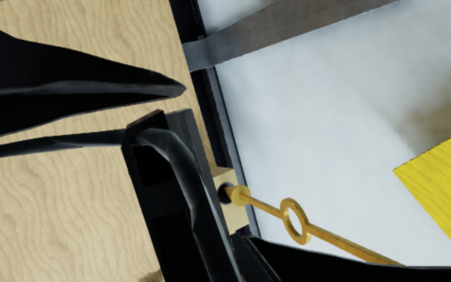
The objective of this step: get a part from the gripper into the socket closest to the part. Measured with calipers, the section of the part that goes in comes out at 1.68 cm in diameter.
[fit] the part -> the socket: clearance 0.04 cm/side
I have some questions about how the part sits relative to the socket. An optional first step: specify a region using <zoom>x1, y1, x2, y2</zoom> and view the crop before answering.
<zoom>190, 140, 290, 240</zoom>
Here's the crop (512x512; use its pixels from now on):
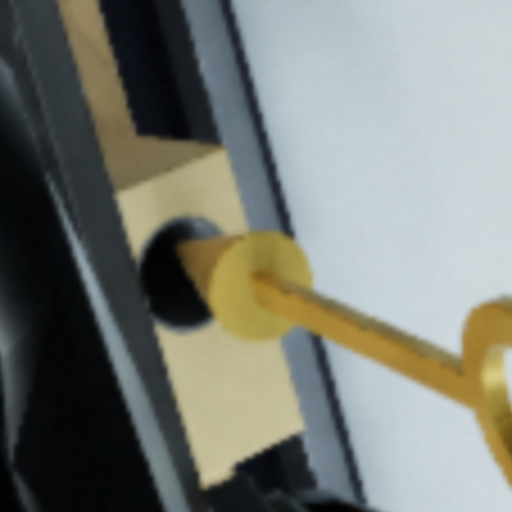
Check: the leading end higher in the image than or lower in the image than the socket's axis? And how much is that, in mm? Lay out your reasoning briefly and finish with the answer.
Leading end at [180, 249], socket at [186, 274]
Gap along the axis ≈ 2.4 mm
Pushed straight in, it lands at [173, 247]
Its miss has a component of 23.5 px up in the image
Scale that way ≈ 6.08 px/mm
Offset = 23.5 / 6.08 = 3.9 mm
So: Higher, 3.9 mm
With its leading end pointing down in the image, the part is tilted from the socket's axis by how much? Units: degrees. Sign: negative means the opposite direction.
-5
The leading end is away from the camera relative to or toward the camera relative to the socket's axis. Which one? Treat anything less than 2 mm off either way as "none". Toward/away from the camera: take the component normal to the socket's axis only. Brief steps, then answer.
Leading end at [180, 249], socket at [186, 274]
Gap along the axis ≈ 2.4 mm
Pushed straight in, it lands at [173, 247]
Its miss has a component of 17.9 px toward the camera
Scale that way ≈ 5.22 px/mm
Offset = 17.9 / 5.22 = 3.4 mm
So: Toward
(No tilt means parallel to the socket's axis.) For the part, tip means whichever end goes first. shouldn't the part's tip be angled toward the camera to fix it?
yes
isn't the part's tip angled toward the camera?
no
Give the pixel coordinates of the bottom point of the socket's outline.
[175, 327]
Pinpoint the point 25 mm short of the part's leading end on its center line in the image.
[238, 276]
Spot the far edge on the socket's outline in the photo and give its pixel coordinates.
[230, 283]
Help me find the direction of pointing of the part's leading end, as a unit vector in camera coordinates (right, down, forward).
[-0.35, -0.05, 0.93]
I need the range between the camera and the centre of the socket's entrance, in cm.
33.6 cm
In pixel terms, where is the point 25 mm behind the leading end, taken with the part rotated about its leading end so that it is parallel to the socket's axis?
[260, 265]
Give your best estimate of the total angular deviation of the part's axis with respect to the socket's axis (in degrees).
9°
